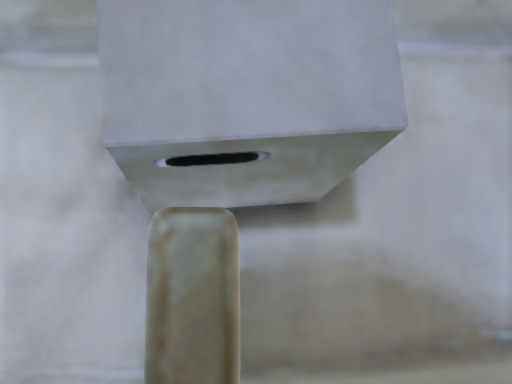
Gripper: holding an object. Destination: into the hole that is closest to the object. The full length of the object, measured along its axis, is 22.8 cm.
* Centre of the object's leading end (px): (194, 207)
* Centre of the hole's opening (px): (212, 159)
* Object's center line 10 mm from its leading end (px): (193, 269)
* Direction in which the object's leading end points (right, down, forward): [0.00, -0.98, 0.17]
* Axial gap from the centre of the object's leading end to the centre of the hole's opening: 10.1 mm
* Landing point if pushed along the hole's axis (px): (190, 147)
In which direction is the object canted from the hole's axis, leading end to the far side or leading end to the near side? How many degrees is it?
Far side, 0.3 deg
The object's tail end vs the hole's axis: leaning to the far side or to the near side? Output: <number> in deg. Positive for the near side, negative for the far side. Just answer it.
+0.3
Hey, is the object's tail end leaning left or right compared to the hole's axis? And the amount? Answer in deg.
Left, 4.6 deg
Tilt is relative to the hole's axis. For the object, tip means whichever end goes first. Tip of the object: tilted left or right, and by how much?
Right by 4.6°
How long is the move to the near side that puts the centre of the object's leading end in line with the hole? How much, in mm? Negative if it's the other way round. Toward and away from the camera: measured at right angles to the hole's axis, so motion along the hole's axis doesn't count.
-10.3
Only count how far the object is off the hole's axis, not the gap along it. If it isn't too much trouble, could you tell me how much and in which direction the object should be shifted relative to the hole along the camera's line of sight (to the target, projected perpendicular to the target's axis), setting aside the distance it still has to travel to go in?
10.3 mm away from the camera
